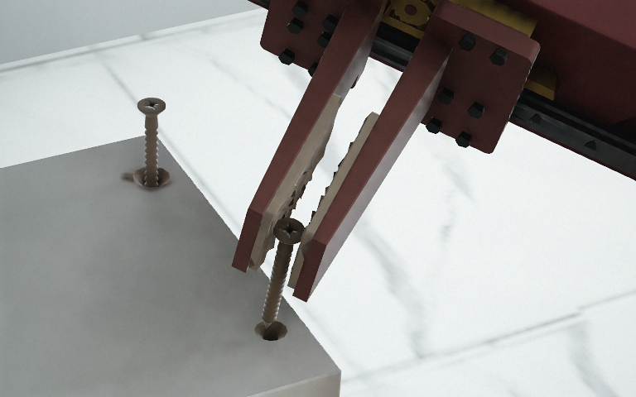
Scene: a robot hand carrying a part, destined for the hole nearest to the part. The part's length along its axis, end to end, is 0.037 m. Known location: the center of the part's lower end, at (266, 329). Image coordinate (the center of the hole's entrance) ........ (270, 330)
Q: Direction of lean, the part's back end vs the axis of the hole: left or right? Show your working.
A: Lower end at (266, 329)
30 mm back along its center line: (285, 248)
If it were straight, that would be at (270, 224)
The difference has a component of 15.4 px right
At about 4.51 px/mm, that's 15.4 / 4.51 = 3.4 mm
Its back end leans asin(3.4 / 30) = 7° that way, so its lower end points left
=> right
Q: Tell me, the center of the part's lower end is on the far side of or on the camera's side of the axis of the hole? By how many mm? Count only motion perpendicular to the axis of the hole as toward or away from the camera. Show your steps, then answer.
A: Lower end at (266, 329), hole at (270, 330)
Gap along the axis ≈ 2.0 mm
Pushed straight in, it lands at (265, 335)
Its miss has a component of 5.6 px towards the camera
Scale that way ≈ 2.7 px/mm
Offset = 5.6 / 2.7 = 2.1 mm
=> camera's side, 2.1 mm
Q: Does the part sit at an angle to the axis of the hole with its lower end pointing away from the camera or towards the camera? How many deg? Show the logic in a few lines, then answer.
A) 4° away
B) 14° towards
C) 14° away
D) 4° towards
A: If it were straight, the part would be seen about 51° from end-on
It's seen about 37° from end-on
Its back end leans 51 - 37 = 14° towards the camera, so its lower end points away from the camera
=> C
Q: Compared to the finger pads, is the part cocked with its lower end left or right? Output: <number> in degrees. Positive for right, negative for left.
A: 4
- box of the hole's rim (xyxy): [256, 321, 284, 339]
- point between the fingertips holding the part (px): (279, 253)
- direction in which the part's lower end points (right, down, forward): [-0.16, 0.64, 0.75]
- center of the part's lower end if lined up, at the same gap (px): (271, 323)
